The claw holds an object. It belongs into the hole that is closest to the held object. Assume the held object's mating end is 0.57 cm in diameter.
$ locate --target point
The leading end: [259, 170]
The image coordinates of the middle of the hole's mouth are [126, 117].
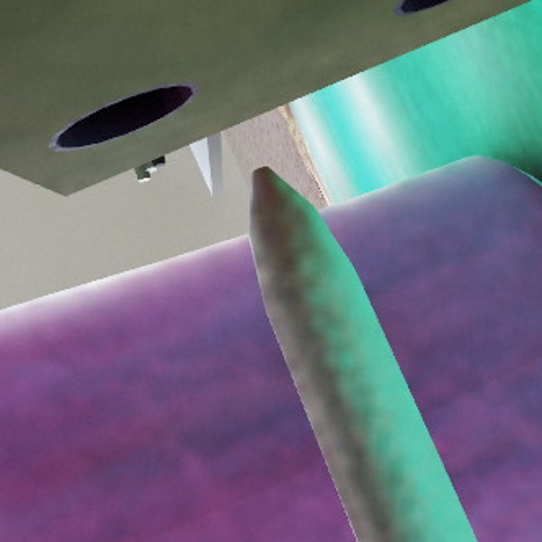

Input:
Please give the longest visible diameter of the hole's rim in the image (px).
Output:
146
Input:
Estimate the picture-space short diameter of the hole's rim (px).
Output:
33
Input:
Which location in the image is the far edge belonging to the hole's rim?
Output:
[136, 130]
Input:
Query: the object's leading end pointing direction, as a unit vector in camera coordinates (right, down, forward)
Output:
[-0.37, -0.86, 0.36]
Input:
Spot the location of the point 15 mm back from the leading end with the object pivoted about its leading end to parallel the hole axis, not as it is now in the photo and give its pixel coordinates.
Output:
[360, 400]
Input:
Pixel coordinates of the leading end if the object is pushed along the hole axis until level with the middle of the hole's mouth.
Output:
[223, 86]
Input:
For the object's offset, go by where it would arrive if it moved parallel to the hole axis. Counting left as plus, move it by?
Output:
6.2 mm
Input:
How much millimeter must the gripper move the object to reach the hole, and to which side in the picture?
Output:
6.2 mm to the left
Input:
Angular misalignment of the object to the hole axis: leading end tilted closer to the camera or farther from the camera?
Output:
Farther
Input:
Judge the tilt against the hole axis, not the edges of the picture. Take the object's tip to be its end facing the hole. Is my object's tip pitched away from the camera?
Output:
Yes.
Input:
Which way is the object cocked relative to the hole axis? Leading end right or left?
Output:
Right
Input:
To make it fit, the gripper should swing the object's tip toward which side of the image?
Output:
Left
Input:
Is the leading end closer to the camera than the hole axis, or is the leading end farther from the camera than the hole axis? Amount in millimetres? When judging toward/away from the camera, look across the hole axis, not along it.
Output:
2.4 mm farther
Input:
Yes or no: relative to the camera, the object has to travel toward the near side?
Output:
Yes
